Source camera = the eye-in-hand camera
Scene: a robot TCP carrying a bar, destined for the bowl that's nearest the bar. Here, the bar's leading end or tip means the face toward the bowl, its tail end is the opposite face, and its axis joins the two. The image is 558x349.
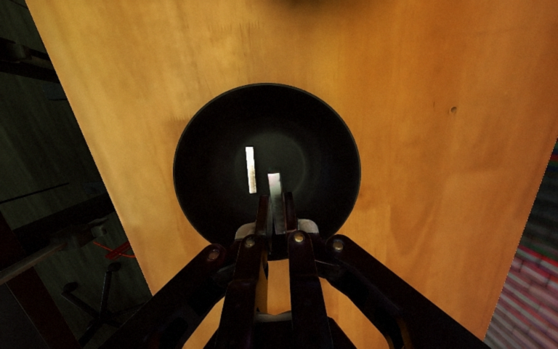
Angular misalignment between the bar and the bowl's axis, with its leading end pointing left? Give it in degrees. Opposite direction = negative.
-3

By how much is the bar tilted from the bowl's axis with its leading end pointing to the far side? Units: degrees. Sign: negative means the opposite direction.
-6

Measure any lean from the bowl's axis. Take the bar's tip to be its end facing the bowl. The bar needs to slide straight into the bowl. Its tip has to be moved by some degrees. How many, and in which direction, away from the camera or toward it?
6 degrees, away from the camera.

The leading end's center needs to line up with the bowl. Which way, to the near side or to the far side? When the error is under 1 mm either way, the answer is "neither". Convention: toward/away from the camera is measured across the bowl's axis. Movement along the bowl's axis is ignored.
near side

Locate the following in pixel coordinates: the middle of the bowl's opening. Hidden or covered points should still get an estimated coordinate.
[269, 185]

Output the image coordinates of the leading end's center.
[278, 197]

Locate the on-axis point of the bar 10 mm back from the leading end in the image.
[277, 204]

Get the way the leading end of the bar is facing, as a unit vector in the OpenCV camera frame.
[0.00, -0.38, 0.93]

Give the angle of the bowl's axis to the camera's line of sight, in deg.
20

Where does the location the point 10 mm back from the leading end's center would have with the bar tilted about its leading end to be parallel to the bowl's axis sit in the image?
[278, 203]

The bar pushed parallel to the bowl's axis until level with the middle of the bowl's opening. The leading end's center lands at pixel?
[277, 192]

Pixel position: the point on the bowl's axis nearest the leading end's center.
[269, 190]
